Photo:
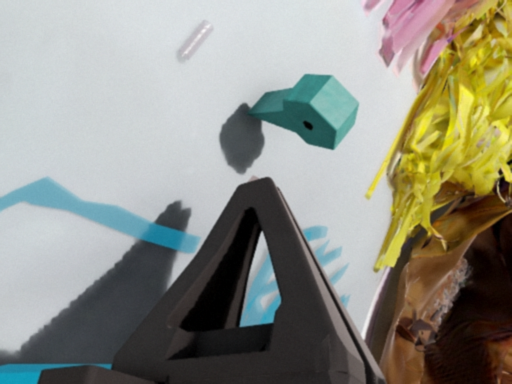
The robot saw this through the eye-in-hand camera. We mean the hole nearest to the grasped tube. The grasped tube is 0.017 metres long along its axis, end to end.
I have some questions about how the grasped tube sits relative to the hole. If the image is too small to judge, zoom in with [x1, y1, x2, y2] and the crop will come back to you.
[210, 90, 330, 210]
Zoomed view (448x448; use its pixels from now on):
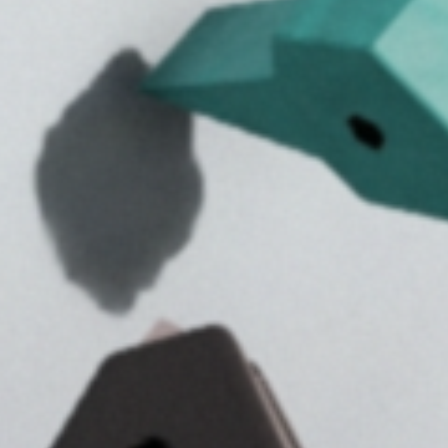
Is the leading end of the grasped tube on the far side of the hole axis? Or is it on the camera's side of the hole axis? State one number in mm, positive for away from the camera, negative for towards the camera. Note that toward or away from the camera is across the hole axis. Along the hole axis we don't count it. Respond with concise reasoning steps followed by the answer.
Leading end at (172, 331), hole at (367, 133)
Gap along the axis ≈ 33.0 mm
Pushed straight in, it lands at (351, 118)
Its miss has a component of 1.2 px towards the camera
Scale that way ≈ 4.14 px/mm
Offset = 1.2 / 4.14 = 0.3 mm
Answer: -0.3
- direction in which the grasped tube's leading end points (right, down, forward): [0.48, -0.82, 0.32]
